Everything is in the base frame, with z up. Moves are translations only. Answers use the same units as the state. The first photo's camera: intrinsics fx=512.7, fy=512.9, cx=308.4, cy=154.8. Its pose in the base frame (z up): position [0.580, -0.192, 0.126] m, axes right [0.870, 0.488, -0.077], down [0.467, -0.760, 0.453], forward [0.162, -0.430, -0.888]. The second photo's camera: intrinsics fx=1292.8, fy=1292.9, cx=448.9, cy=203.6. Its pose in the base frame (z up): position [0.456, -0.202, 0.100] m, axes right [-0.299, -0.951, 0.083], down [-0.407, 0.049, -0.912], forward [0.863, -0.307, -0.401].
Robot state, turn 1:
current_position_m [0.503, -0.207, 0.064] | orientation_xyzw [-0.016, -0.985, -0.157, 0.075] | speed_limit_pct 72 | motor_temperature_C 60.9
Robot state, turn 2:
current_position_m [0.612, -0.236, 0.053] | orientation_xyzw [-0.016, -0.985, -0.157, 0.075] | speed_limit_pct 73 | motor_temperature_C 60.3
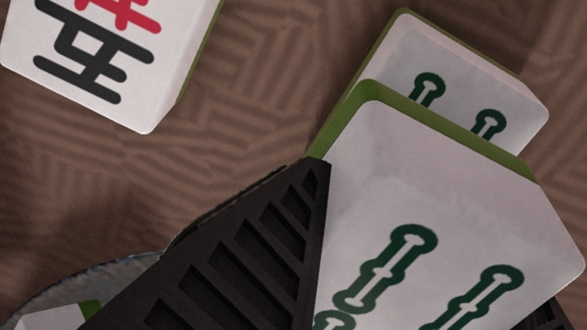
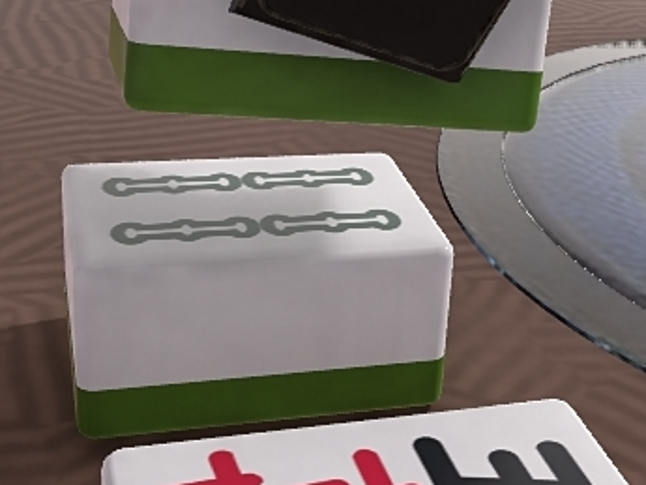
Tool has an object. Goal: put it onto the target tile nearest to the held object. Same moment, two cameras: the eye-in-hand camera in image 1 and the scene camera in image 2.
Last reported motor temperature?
60.3 C
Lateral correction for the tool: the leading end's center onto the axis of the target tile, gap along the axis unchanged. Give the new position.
[0.620, -0.230, 0.053]
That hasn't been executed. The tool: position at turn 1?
[0.503, -0.207, 0.064]
